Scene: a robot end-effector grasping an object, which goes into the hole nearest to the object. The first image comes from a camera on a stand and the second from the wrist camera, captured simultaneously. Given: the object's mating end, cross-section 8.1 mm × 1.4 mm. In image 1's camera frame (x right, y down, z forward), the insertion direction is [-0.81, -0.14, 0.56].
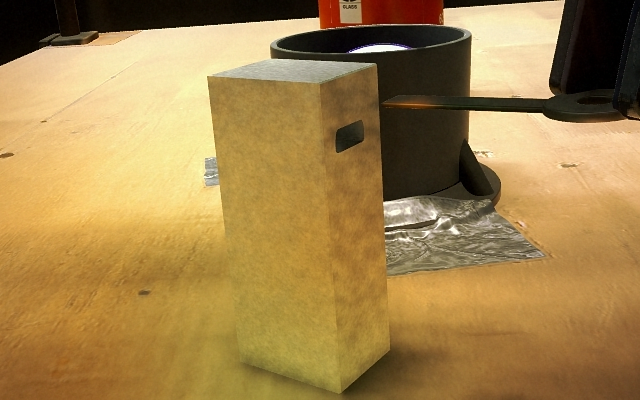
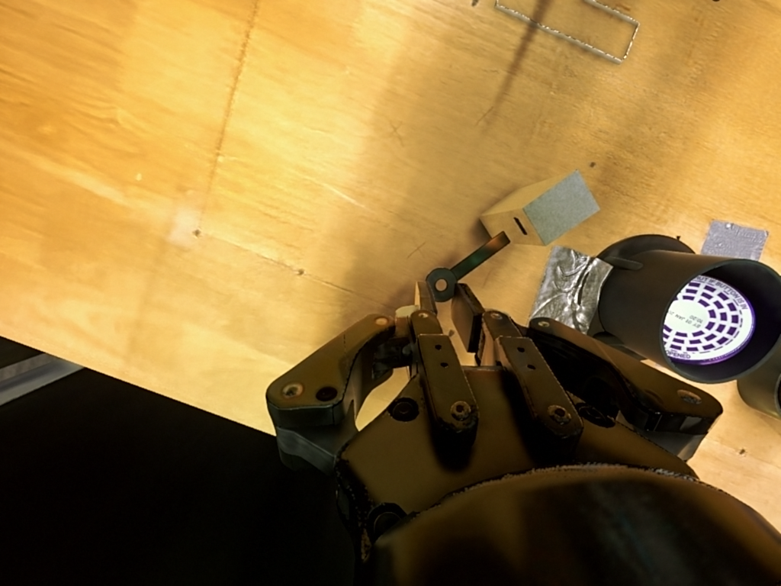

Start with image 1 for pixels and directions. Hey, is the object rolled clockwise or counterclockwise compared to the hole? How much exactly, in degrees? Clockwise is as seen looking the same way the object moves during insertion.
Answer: counterclockwise, 1.6 degrees

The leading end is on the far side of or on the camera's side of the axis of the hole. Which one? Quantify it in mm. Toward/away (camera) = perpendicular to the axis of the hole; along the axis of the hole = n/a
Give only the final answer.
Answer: camera's side, 4 mm

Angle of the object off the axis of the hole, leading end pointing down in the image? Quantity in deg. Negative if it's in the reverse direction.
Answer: 2.9

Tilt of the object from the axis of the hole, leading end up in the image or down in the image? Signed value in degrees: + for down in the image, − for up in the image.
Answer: 2.9

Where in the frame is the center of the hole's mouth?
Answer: x=349, y=136

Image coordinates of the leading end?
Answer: x=388, y=100

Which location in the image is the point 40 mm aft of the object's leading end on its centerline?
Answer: x=568, y=104

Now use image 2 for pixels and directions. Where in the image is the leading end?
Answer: x=507, y=236

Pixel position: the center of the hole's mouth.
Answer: x=520, y=226

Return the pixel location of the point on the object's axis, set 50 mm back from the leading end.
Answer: x=434, y=290

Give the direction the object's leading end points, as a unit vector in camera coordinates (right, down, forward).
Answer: [0.80, -0.60, -0.07]

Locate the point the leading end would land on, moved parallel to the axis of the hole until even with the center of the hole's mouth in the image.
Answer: x=526, y=222

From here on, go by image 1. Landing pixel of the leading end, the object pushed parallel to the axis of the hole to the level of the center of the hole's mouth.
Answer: x=343, y=97

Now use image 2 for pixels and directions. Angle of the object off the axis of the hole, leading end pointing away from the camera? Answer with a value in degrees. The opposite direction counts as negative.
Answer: 2.3

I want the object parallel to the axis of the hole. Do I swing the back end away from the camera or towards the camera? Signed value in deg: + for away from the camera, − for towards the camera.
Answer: 2.3
